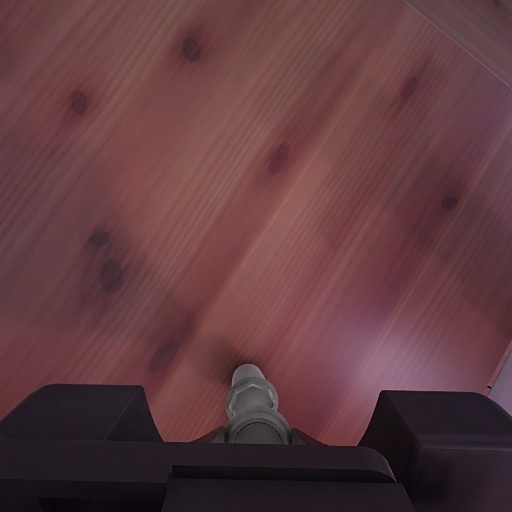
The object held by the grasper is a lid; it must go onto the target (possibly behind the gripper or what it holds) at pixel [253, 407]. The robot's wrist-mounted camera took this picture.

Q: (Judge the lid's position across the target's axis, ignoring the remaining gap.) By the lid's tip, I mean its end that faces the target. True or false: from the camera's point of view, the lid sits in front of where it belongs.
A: True

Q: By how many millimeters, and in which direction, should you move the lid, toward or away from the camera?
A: 2.2 mm away from the camera

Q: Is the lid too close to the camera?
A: Yes.

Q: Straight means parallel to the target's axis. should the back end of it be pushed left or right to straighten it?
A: right

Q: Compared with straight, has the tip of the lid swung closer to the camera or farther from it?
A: farther

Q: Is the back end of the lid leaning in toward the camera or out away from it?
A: toward

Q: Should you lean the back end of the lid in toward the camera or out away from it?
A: away
